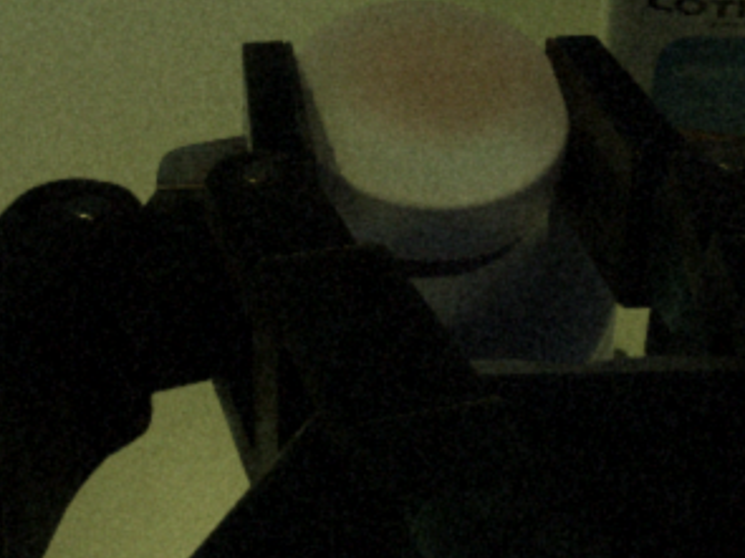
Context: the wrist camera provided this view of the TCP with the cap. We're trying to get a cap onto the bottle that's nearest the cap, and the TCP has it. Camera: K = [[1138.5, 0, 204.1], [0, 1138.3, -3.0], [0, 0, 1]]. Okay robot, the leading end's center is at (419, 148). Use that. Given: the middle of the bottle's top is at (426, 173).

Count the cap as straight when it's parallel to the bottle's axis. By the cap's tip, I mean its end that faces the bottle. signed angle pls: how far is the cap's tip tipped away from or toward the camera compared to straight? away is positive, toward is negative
-6°
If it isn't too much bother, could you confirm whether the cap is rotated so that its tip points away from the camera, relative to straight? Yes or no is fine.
No
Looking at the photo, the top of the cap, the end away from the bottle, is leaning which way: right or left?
right
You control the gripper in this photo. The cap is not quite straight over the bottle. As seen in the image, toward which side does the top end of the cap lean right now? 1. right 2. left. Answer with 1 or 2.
1
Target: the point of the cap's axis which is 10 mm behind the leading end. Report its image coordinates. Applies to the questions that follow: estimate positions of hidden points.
(425, 103)
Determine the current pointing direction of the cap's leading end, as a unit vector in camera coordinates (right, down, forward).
[0.04, 0.74, 0.68]
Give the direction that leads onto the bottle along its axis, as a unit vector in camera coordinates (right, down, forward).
[0.23, 0.65, 0.73]
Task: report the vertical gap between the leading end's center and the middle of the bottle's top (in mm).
6.8
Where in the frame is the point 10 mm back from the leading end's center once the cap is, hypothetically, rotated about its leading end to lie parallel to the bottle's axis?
(412, 109)
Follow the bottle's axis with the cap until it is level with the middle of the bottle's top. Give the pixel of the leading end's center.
(423, 173)
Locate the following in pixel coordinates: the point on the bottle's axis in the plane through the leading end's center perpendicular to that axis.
(422, 148)
